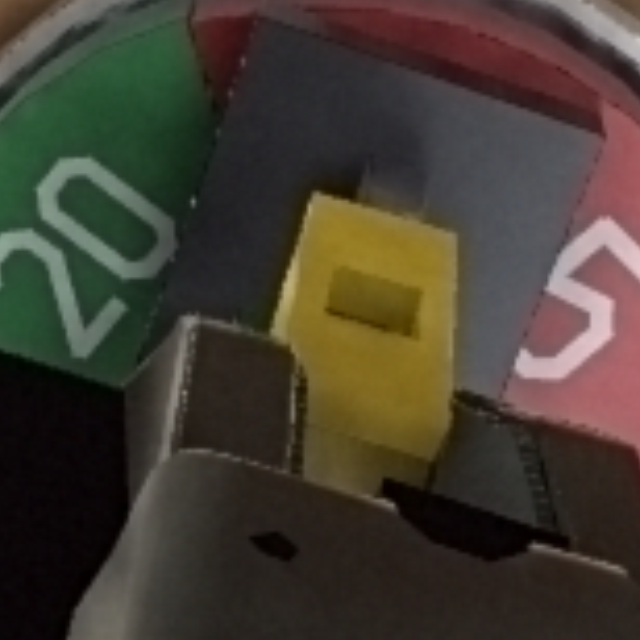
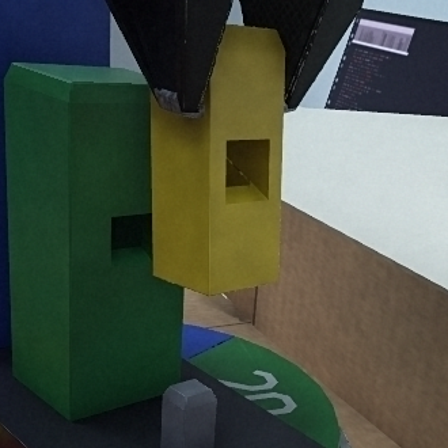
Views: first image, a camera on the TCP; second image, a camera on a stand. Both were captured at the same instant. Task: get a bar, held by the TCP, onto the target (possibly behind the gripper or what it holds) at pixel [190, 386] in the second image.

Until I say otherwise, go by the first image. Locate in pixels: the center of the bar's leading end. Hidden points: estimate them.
[364, 275]

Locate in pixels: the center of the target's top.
[387, 229]

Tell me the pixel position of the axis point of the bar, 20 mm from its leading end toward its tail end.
[351, 380]

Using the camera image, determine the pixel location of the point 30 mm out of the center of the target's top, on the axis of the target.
[380, 349]

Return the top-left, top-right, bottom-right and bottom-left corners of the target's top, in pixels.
[370, 195], [423, 213], [404, 262], [352, 244]

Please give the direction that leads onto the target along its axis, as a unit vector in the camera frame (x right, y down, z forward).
[0.10, -0.24, 0.96]

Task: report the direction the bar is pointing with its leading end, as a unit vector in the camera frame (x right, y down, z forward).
[0.13, -0.31, 0.94]

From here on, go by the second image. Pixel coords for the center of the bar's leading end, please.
[216, 279]

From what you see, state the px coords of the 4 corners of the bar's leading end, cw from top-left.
[152, 276], [223, 263], [279, 281], [208, 297]

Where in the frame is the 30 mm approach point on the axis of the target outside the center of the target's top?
[198, 212]

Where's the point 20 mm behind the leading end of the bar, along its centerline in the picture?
[217, 153]

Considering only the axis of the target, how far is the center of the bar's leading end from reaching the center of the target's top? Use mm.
19.3 mm

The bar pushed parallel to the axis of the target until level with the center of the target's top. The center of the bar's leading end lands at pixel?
[210, 387]

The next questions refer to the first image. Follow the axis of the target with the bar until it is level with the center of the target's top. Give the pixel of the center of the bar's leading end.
[370, 204]

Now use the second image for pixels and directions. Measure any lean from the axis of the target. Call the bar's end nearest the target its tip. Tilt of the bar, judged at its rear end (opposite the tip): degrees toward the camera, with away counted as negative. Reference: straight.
-4°

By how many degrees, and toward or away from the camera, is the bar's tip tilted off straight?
4 degrees, toward the camera.

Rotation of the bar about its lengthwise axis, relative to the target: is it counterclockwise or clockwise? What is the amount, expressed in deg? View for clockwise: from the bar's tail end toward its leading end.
3° counterclockwise

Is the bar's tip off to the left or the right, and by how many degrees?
The right, 3°

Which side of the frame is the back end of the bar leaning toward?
Left

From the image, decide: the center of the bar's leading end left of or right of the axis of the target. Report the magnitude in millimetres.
3.2 mm right

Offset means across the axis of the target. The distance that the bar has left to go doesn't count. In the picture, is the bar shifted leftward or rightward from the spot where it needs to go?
It's shifted rightward.

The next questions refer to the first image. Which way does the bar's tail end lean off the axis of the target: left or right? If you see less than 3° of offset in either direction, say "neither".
neither
